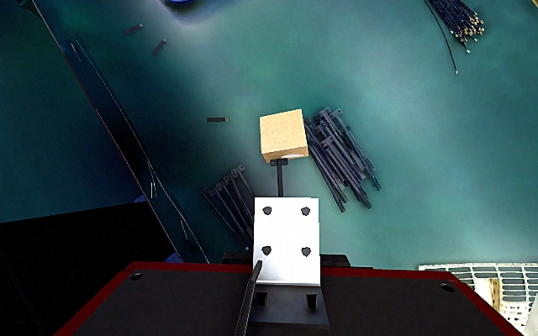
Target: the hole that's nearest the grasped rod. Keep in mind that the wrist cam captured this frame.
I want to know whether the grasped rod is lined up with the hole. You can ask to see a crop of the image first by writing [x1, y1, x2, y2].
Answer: [240, 140, 340, 240]
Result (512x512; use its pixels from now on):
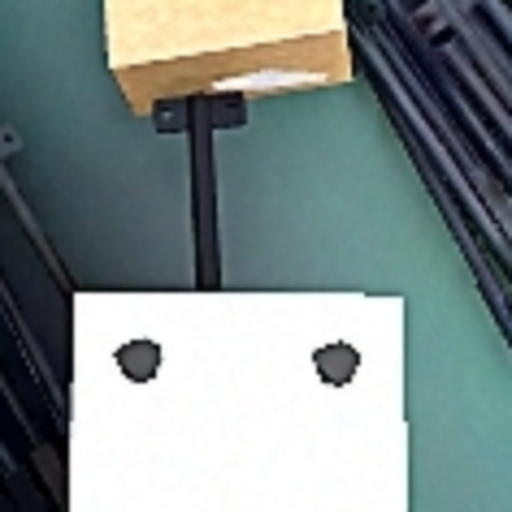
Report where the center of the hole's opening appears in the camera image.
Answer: (268, 79)
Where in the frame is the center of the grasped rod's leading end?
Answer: (198, 95)
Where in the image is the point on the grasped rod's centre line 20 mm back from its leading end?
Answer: (203, 185)
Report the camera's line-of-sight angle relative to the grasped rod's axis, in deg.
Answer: 59.0
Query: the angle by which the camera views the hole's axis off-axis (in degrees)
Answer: 59.7
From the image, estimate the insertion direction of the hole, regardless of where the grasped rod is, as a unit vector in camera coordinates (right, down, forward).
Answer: [-0.06, -0.88, 0.46]
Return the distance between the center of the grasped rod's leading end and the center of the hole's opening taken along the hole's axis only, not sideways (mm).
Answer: 3
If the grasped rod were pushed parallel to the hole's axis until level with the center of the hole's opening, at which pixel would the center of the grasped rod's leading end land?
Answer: (197, 80)
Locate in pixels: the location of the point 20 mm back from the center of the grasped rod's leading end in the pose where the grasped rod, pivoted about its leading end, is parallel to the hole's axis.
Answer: (206, 186)
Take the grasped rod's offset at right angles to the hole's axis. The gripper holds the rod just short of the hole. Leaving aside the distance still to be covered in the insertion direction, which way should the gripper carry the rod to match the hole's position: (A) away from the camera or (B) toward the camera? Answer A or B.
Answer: A
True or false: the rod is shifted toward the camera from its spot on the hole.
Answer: True
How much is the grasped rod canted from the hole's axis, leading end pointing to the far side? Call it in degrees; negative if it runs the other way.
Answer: 1.3
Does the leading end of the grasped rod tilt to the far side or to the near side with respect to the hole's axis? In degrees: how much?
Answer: 1.3 degrees to the far side
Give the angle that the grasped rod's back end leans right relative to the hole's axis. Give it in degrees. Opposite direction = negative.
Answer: -1.8
